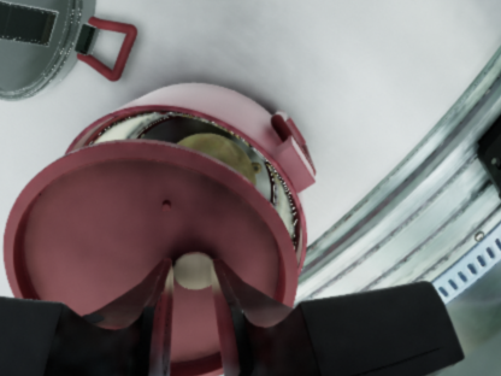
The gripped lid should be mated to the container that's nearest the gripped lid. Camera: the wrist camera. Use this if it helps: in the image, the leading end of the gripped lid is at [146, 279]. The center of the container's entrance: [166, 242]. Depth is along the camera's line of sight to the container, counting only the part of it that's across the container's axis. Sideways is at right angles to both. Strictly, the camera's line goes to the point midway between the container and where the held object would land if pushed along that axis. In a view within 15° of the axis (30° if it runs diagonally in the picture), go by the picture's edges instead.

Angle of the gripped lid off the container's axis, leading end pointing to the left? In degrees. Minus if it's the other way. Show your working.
Leading end at [146, 279]
10 mm back along its center line: [144, 291]
If it were straight, that would be at [139, 292]
The difference has a component of 3.5 px to the right
At about 2.07 px/mm, that's 3.5 / 2.07 = 1.7 mm
Its tail end leans asin(1.7 / 10) = 10° that way, so its leading end points to the left
Answer: 10
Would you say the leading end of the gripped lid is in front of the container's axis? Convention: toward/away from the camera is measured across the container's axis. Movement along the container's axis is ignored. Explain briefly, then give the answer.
Leading end at [146, 279], container at [166, 242]
Gap along the axis ≈ 18.8 mm
Pushed straight in, it lands at [158, 256]
Its miss has a component of 16.6 px away from the viewer
Scale that way ≈ 1.34 px/mm
Offset = 16.6 / 1.34 = 12.4 mm
Answer: No
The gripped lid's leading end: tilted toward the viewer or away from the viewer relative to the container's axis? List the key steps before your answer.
Leading end at [146, 279]
10 mm back along its center line: [144, 291]
If it were straight, that would be at [139, 292]
The difference has a component of 2.6 px toward the viewer
At about 1.26 px/mm, that's 2.6 / 1.26 = 2.1 mm
Its tail end leans asin(2.1 / 10) = 12° that way, so its leading end points away from the viewer
Answer: Away
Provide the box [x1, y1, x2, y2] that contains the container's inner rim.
[57, 110, 302, 327]
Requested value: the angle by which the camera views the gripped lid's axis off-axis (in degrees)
38°
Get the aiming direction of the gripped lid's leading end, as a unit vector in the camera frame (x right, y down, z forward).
[-0.04, -0.32, 0.95]
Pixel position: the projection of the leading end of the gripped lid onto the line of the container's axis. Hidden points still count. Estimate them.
[154, 264]
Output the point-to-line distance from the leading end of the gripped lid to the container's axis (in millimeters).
12.3 mm
